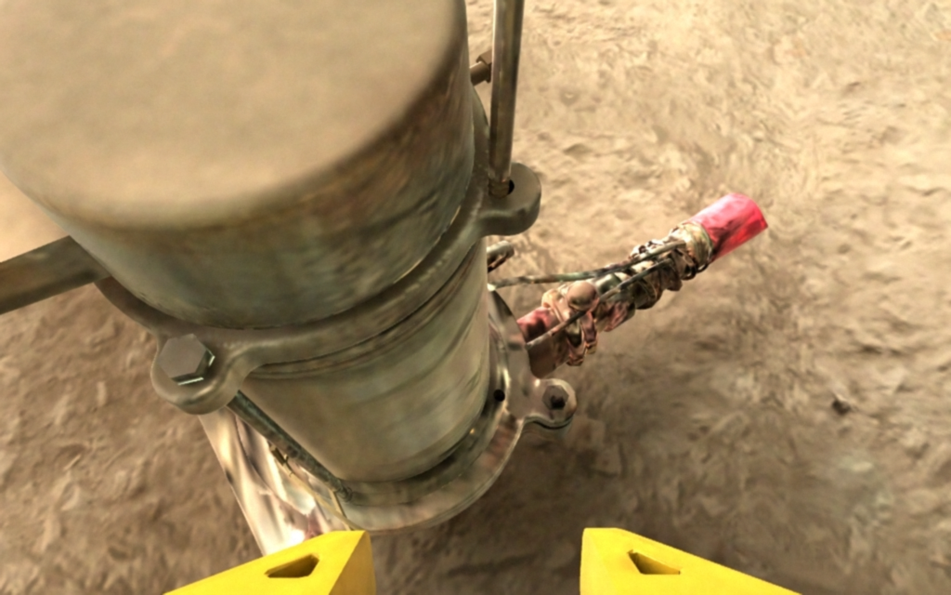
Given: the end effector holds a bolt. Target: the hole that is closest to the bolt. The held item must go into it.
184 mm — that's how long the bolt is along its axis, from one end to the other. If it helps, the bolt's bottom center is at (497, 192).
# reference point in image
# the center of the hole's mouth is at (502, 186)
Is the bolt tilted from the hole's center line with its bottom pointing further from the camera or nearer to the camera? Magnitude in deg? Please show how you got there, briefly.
If it were straight, the bolt would be seen about 36° from end-on
It's seen about 37° from end-on
Its back end leans 37 - 36 = 1° further from the camera, so its bottom points nearer to the camera
=> 1° nearer
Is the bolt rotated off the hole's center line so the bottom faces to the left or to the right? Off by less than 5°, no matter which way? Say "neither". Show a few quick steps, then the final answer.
Bottom at (497, 192)
50 mm back along its center line: (508, 25)
If it were straight, that would be at (498, 30)
The difference has a component of 9.4 px to the right
At about 5.45 px/mm, that's 9.4 / 5.45 = 1.7 mm
Its back end leans asin(1.7 / 50) = 2° that way, so its bottom points to the left
=> neither
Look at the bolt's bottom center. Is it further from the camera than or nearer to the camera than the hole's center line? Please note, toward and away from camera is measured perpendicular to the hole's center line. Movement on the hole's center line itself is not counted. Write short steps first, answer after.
Bottom at (497, 192), hole at (502, 186)
Gap along the axis ≈ 0.4 mm
Pushed straight in, it lands at (497, 193)
Its miss has a component of 6.7 px nearer to the camera
Scale that way ≈ 3.24 px/mm
Offset = 6.7 / 3.24 = 2.1 mm
=> nearer
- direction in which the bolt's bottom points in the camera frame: [-0.01, 0.47, 0.88]
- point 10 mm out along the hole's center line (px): (503, 161)
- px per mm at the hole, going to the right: 3.9
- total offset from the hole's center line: 2.4 mm
